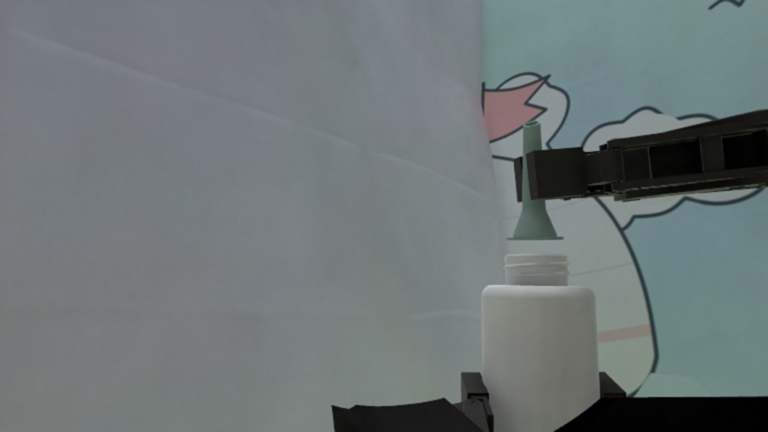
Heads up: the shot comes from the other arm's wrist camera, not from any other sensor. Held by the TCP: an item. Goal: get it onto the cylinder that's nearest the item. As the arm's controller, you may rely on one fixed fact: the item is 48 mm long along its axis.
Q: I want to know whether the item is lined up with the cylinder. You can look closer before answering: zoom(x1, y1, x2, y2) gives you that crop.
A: zoom(420, 110, 640, 330)
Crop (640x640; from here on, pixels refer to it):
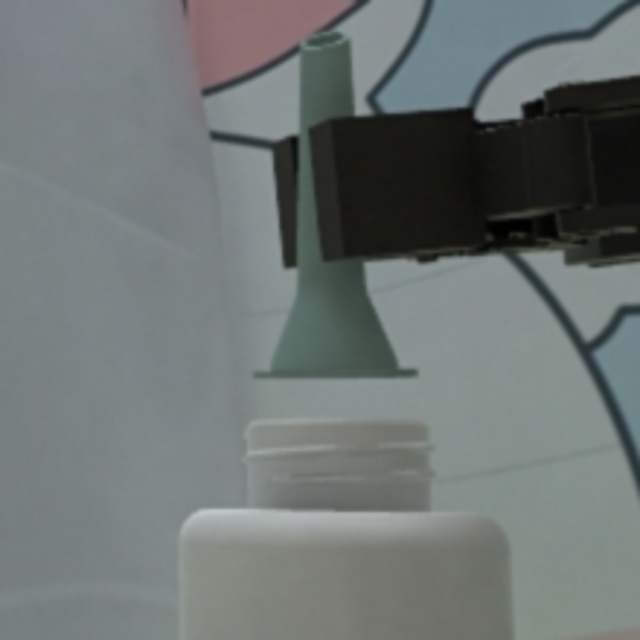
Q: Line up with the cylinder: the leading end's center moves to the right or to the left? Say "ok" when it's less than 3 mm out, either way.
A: ok
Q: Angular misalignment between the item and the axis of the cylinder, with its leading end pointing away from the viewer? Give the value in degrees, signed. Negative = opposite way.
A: 5
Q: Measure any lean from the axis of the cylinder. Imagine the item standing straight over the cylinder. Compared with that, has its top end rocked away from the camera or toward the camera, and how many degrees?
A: Toward the camera, 5 degrees.
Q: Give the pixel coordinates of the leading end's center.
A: (333, 377)
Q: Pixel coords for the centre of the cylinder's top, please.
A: (336, 421)
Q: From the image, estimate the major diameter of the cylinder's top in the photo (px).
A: 182
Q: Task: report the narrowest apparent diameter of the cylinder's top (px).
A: 9
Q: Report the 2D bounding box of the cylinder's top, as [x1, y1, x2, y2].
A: [246, 416, 429, 425]
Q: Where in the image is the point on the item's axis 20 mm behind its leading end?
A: (329, 231)
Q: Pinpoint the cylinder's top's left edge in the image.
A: (246, 422)
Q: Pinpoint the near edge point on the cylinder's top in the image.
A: (336, 416)
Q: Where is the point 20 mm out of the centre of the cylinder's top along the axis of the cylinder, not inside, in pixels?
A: (330, 275)
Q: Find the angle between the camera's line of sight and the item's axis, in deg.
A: 89
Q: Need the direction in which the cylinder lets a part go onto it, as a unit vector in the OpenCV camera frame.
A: [0.00, 0.99, -0.13]
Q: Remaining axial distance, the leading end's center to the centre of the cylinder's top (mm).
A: 5.9 mm
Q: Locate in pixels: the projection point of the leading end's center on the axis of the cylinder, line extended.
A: (334, 377)
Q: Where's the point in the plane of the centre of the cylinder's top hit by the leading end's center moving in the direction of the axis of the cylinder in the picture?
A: (335, 421)
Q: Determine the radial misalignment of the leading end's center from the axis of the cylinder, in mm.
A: 0.2
